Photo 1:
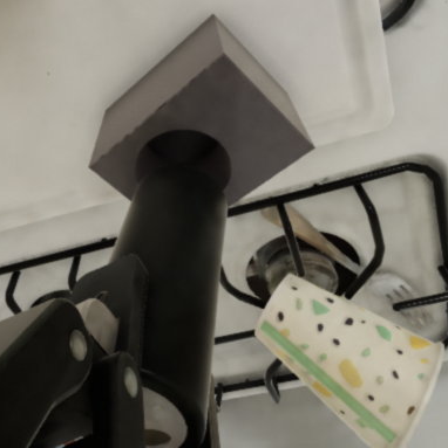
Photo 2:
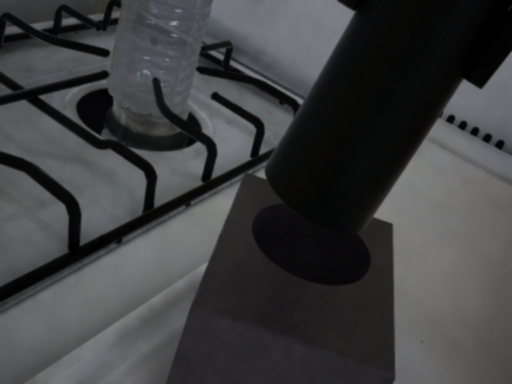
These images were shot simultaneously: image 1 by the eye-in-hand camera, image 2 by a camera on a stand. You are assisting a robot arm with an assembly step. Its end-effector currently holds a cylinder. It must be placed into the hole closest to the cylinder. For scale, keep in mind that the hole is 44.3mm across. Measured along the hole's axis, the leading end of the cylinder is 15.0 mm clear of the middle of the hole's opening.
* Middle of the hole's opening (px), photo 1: [182, 170]
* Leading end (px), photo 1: [180, 204]
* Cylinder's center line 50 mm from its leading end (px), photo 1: [158, 291]
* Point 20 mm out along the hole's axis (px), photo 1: [183, 198]
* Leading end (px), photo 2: [315, 195]
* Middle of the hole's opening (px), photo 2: [311, 241]
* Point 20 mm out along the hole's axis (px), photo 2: [331, 196]
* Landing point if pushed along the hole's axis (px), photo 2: [302, 228]
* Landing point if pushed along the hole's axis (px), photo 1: [180, 183]
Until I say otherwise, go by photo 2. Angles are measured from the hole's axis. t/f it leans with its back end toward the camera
false
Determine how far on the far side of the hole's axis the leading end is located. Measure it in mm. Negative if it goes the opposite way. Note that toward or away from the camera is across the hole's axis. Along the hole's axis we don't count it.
5
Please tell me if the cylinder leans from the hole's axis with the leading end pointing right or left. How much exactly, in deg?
Left, 9°
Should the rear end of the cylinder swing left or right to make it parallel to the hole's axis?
Left
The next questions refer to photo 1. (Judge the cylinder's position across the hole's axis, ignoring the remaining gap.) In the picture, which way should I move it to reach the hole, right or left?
right
